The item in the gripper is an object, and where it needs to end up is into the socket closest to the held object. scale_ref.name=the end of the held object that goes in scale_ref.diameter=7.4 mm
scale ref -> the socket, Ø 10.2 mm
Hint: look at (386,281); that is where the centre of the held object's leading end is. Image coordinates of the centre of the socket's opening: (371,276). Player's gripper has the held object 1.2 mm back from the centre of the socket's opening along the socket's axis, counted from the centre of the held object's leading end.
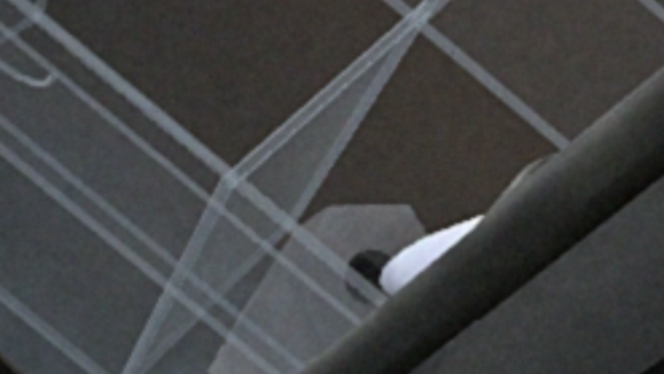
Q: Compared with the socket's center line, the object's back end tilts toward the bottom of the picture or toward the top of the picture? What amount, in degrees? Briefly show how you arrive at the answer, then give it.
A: Leading end at (386,281)
10 mm back along its center line: (403,276)
If it were straight, that would be at (402,275)
The difference has a component of 1.3 px toward the bottom of the picture
At about 5.59 px/mm, that's 1.3 / 5.59 = 0.2 mm
Its back end leans asin(0.2 / 10) = 1° that way, so its leading end points toward the top of the picture
=> down, 1°

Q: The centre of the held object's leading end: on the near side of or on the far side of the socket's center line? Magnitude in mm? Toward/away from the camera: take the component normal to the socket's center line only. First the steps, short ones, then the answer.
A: Leading end at (386,281), socket at (371,276)
Gap along the axis ≈ 1.2 mm
Pushed straight in, it lands at (385,282)
Its miss has a component of 11.1 px to the far side
Scale that way ≈ 5.35 px/mm
Offset = 11.1 / 5.35 = 2.1 mm
=> far side, 2.1 mm
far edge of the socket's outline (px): (396,266)
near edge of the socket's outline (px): (345,287)
